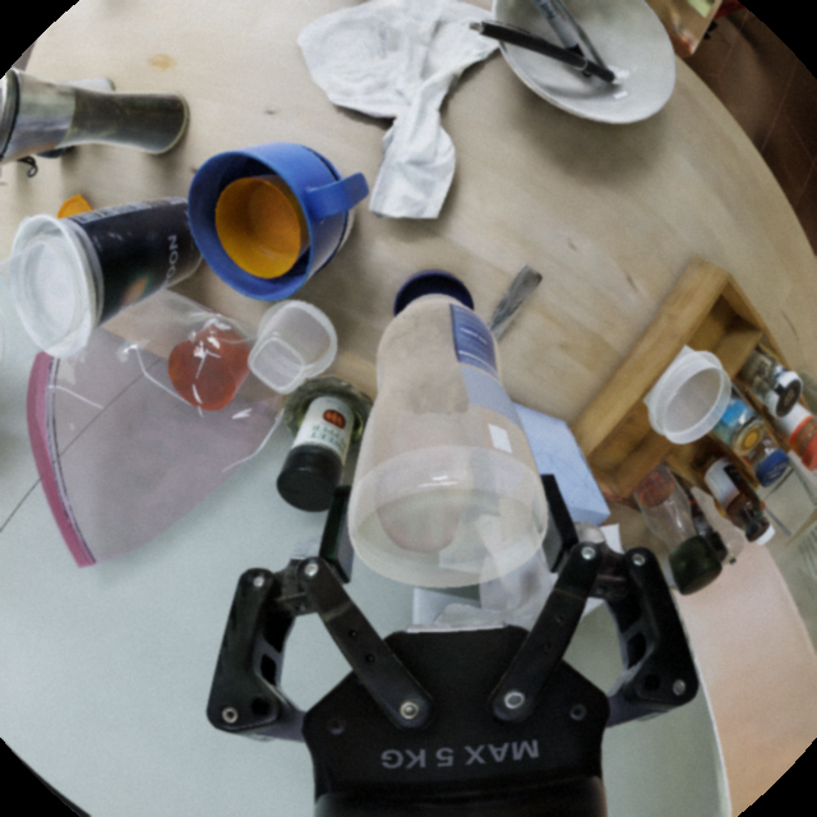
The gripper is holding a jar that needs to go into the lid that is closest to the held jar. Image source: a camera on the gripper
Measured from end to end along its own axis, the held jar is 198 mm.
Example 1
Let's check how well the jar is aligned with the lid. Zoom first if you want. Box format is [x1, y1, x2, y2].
[230, 210, 580, 560]
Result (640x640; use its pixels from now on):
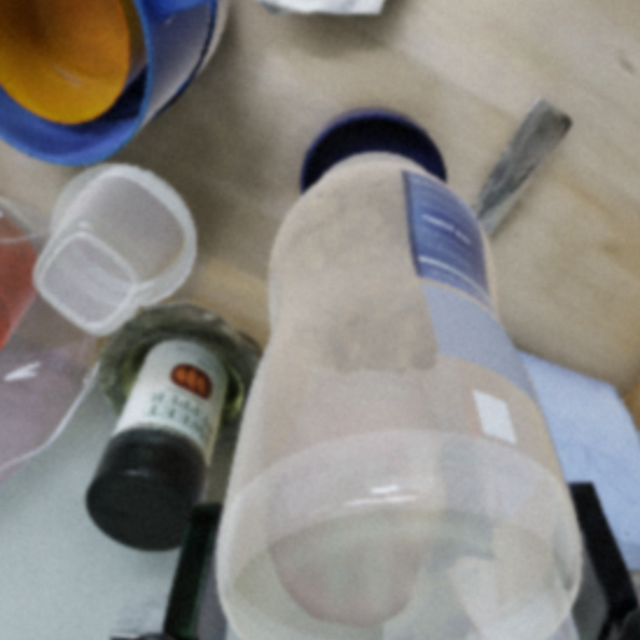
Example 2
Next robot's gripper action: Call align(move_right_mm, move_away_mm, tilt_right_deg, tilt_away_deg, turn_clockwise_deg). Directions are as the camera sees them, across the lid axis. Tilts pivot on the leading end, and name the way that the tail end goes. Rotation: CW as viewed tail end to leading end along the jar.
align(0.2, -12.3, 0, -4, 0)
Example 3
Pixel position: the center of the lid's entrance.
[373, 184]
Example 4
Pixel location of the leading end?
[376, 216]
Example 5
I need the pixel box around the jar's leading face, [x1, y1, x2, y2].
[307, 152, 444, 275]
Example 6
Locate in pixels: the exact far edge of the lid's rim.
[380, 248]
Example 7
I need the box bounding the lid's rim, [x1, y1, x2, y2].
[304, 117, 442, 247]
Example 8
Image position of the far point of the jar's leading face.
[382, 275]
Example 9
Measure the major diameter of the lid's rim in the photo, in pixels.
139
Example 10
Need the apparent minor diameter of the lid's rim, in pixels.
130
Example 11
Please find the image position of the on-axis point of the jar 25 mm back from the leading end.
[378, 242]
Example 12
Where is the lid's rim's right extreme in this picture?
[443, 178]
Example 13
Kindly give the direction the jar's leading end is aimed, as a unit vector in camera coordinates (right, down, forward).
[0.03, -0.61, 0.79]
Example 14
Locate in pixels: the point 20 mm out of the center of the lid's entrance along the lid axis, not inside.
[375, 199]
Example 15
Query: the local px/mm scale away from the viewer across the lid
2.1
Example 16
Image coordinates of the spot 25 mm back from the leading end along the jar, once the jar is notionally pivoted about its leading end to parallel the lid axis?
[378, 238]
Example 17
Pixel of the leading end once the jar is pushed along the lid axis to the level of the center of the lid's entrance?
[375, 210]
